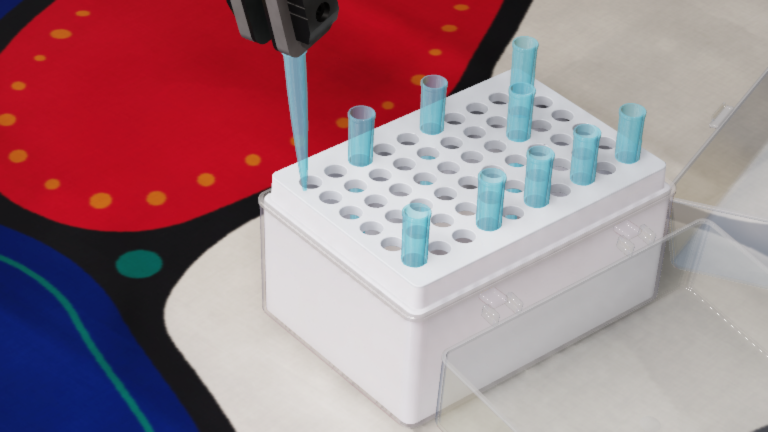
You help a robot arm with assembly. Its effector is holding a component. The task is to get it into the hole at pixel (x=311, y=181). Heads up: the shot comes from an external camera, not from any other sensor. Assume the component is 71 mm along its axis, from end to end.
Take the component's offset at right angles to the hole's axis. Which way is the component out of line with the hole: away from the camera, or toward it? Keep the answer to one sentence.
It is out of line toward the camera.
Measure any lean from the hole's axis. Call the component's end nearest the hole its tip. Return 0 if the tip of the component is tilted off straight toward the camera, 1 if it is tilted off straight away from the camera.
0
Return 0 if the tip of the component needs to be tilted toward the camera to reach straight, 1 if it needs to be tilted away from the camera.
1
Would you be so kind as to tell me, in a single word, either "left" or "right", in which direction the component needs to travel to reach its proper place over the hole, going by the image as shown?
right
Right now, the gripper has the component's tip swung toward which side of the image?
Right
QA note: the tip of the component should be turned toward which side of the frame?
Left
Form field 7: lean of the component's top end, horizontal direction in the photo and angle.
Left, 4°
